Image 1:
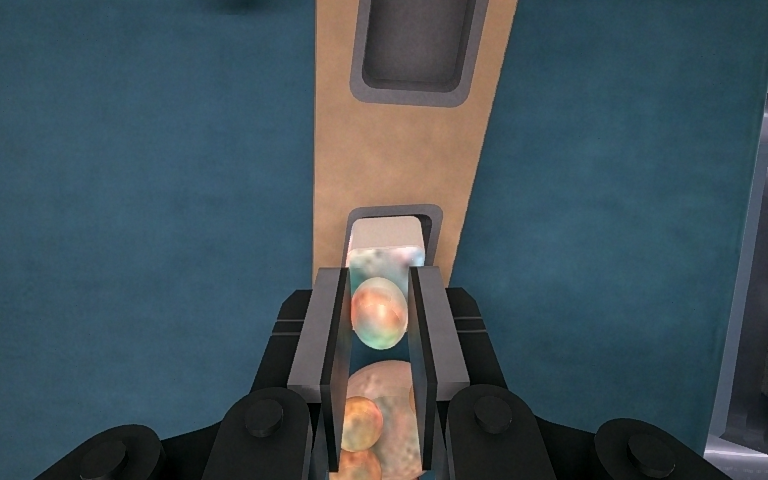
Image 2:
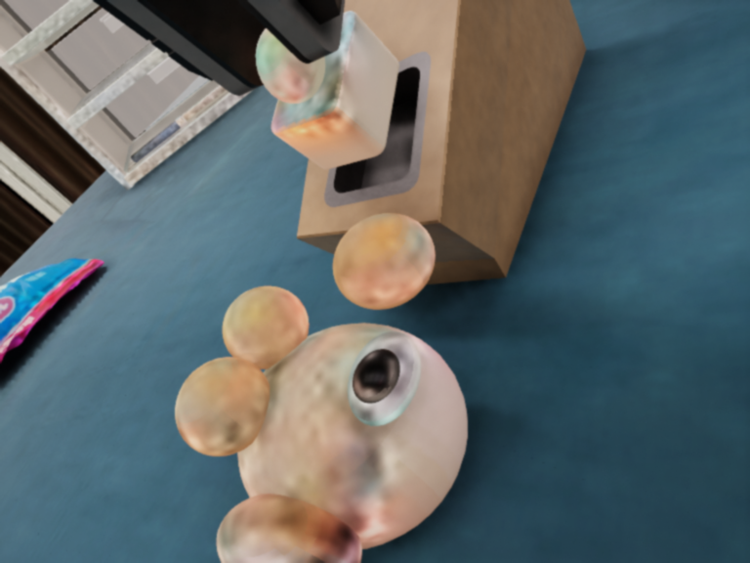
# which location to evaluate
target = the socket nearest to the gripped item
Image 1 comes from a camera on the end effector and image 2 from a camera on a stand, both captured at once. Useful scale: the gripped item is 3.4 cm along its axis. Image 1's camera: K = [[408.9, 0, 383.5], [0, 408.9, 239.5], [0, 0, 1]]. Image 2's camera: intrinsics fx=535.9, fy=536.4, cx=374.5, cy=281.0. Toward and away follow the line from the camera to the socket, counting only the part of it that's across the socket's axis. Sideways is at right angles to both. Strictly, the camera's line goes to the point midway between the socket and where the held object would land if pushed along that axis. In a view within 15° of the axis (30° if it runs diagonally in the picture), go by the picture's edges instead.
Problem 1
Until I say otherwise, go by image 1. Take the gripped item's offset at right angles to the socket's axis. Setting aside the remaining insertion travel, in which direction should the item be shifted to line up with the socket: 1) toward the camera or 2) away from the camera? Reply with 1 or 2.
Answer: 2

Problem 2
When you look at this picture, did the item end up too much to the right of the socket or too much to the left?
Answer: left

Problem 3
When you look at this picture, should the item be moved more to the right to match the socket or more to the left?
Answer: right

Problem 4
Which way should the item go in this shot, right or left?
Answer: It should go right.

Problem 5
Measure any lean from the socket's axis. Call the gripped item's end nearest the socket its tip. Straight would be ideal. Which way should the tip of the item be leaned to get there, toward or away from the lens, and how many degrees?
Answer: Toward the lens, 4°
